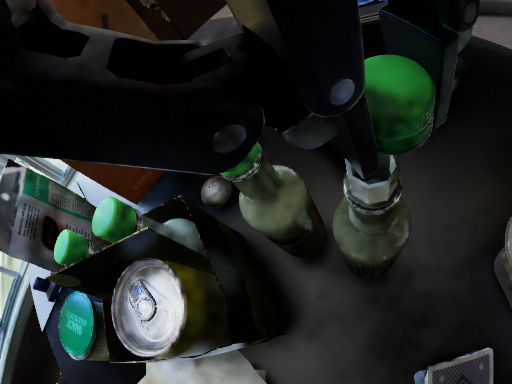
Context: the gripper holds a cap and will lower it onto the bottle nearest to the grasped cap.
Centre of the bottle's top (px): (372, 162)
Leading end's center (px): (392, 121)
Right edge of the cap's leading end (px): (431, 121)
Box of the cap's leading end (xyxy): [353, 91, 431, 157]
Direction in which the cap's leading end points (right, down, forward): [0.47, 0.36, 0.81]
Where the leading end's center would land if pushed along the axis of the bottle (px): (390, 151)

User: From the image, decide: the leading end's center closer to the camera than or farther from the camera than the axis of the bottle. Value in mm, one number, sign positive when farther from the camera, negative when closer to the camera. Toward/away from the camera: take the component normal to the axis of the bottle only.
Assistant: 5.1

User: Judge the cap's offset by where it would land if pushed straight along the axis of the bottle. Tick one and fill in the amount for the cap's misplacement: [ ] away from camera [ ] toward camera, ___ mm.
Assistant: Away from camera, 5.1 mm

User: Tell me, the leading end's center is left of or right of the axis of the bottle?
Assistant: Right

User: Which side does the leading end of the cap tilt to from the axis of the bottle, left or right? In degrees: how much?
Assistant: Right, 4°

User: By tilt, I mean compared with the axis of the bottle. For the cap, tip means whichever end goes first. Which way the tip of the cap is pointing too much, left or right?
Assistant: It points too much to the right.

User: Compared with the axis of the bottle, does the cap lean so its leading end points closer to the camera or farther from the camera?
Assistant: Farther

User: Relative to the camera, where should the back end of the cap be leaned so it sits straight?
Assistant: Away from the camera
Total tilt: 6°
